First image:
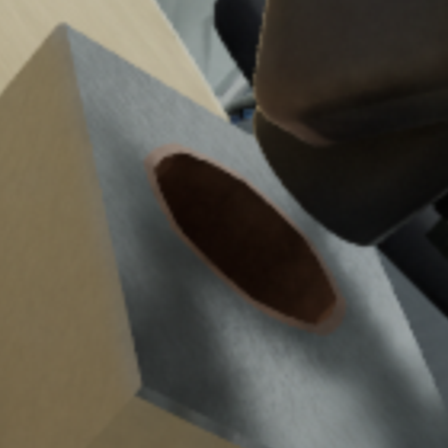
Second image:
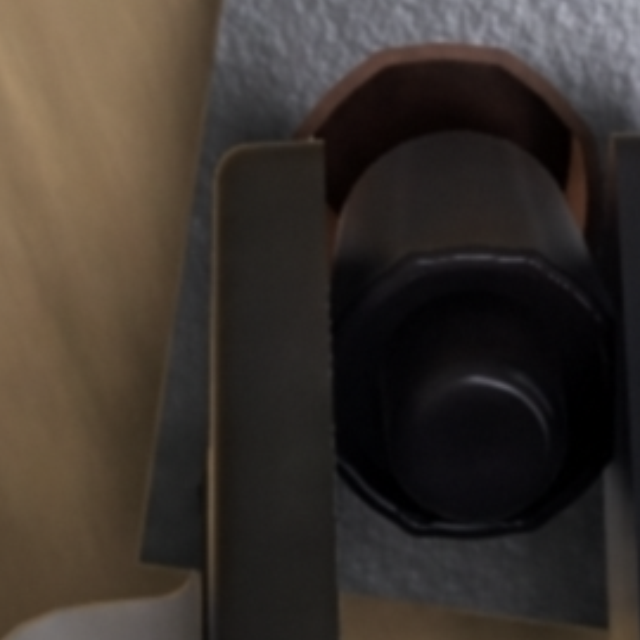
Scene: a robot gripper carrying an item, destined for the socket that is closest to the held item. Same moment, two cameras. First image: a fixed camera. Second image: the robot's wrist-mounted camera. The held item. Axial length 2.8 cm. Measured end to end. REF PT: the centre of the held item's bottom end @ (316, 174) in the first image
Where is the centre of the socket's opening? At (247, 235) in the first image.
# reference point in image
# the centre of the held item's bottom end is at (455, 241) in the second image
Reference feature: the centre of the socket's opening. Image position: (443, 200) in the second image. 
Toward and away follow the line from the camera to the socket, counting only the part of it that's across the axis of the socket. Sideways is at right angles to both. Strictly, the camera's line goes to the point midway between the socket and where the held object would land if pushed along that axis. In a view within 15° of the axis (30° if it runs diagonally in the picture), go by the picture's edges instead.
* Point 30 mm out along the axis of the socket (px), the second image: (444, 342)
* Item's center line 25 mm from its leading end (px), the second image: (475, 418)
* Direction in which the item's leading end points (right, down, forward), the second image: [-0.06, -0.19, 0.98]
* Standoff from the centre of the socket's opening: 8.4 mm
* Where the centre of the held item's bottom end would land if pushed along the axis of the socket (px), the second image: (454, 206)
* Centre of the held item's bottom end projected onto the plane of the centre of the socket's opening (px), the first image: (254, 241)
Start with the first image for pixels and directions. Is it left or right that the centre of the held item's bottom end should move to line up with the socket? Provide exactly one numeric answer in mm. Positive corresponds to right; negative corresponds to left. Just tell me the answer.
-0.9
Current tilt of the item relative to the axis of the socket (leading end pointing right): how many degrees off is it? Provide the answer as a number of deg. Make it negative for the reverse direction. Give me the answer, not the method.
-6
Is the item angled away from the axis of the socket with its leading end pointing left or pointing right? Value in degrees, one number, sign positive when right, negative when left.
-6
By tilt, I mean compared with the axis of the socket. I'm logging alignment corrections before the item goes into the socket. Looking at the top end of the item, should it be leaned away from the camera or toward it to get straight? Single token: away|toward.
away
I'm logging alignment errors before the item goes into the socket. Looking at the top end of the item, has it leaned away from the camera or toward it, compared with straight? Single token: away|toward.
toward
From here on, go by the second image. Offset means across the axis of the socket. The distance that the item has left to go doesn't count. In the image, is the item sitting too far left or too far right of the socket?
Right
